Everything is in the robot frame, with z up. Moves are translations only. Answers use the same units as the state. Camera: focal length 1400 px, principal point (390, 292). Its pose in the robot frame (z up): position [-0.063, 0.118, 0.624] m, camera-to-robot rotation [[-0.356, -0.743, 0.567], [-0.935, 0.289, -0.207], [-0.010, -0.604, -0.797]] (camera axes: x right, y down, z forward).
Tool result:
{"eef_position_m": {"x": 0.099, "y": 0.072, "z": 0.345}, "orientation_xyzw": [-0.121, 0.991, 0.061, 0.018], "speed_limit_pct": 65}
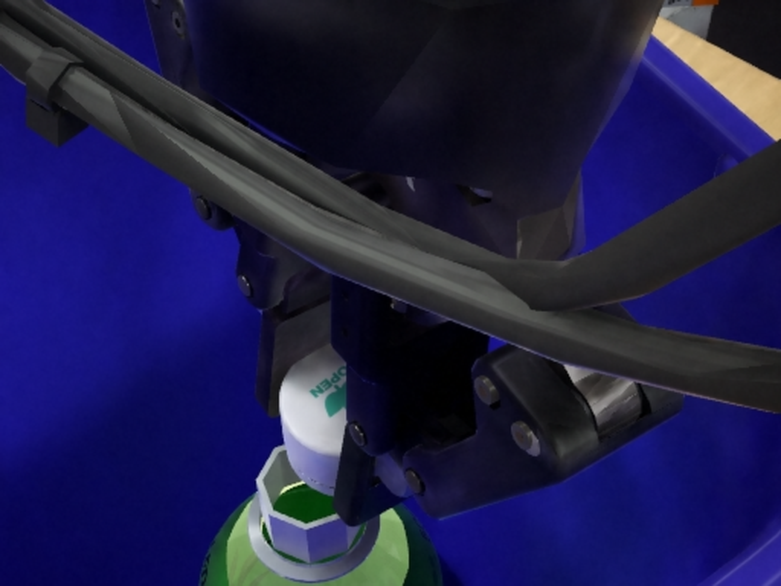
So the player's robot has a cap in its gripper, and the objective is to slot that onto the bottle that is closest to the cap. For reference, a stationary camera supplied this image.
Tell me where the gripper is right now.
{"x": 0.099, "y": 0.072, "z": 0.345}
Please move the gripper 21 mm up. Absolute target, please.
{"x": 0.099, "y": 0.072, "z": 0.366}
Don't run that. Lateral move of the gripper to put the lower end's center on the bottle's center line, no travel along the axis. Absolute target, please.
{"x": 0.095, "y": 0.084, "z": 0.345}
